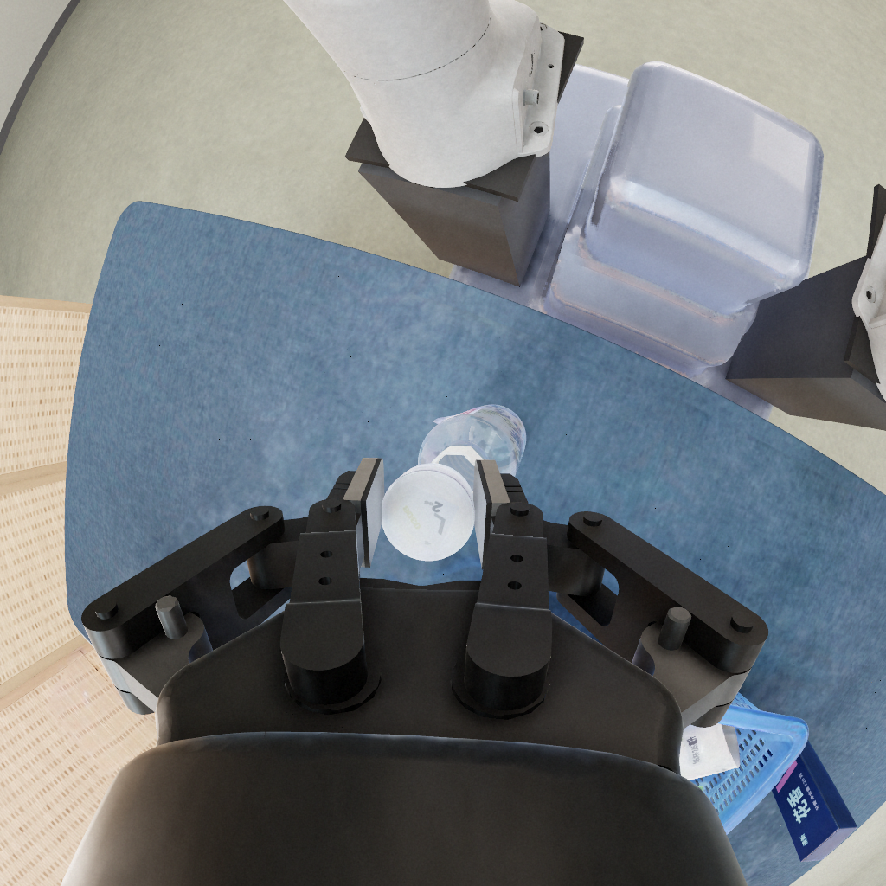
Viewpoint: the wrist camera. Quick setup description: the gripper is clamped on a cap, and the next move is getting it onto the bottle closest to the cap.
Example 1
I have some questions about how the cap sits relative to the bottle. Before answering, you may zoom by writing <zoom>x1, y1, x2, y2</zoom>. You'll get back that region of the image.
<zoom>380, 410, 530, 560</zoom>
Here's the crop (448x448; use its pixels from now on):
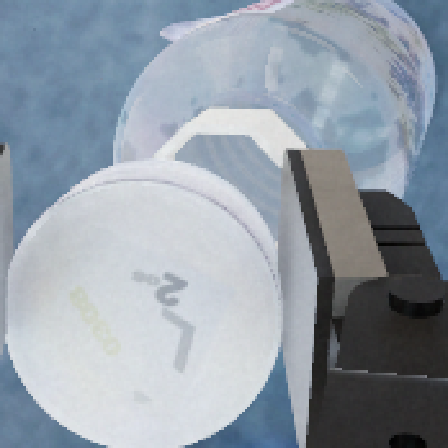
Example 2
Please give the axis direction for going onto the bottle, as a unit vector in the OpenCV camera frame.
[0.22, -0.13, 0.97]
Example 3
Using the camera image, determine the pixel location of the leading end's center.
(156, 283)
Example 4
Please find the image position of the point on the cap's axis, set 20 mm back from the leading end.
(141, 316)
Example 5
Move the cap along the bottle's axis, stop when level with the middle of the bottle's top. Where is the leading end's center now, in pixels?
(213, 222)
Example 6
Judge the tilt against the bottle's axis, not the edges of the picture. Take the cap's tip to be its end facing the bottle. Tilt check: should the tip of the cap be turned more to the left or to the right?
right
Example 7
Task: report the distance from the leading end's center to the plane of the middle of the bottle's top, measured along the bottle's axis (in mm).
36.9 mm
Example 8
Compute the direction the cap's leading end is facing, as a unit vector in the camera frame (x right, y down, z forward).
[0.07, -0.06, 1.00]
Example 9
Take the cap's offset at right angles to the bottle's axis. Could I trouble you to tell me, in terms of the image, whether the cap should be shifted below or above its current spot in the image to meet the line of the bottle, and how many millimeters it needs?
Above, 2.7 mm
